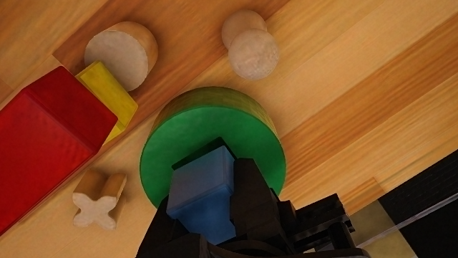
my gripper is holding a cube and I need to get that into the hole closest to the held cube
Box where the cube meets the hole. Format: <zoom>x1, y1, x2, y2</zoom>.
<zoom>130, 78, 310, 258</zoom>
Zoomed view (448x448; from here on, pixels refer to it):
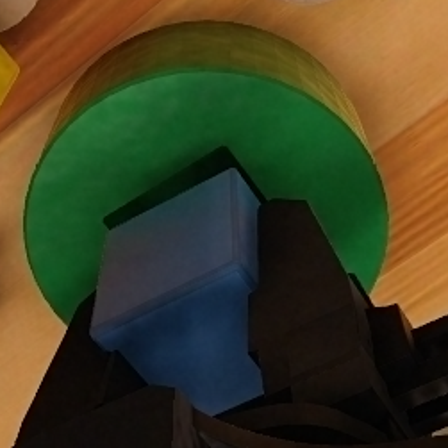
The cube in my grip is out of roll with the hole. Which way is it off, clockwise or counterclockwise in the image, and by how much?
Clockwise, by 3°.
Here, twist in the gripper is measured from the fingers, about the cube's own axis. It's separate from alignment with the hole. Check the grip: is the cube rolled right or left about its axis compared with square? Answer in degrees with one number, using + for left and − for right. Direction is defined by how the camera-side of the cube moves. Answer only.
+1
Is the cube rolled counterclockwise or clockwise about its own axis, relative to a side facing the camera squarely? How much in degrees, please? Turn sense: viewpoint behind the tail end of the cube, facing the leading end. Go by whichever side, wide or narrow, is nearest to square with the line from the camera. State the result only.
31 degrees counterclockwise
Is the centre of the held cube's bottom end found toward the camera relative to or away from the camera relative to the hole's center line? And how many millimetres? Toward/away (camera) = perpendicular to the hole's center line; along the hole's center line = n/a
5.9 mm toward
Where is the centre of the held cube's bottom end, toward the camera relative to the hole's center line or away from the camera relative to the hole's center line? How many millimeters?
5.9 mm toward
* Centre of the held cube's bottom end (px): (211, 252)
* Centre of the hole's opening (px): (207, 239)
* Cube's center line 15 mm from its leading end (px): (211, 304)
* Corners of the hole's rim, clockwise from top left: (100, 219), (224, 143), (311, 259), (191, 326)
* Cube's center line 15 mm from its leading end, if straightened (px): (210, 298)
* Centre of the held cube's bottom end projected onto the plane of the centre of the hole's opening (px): (211, 215)
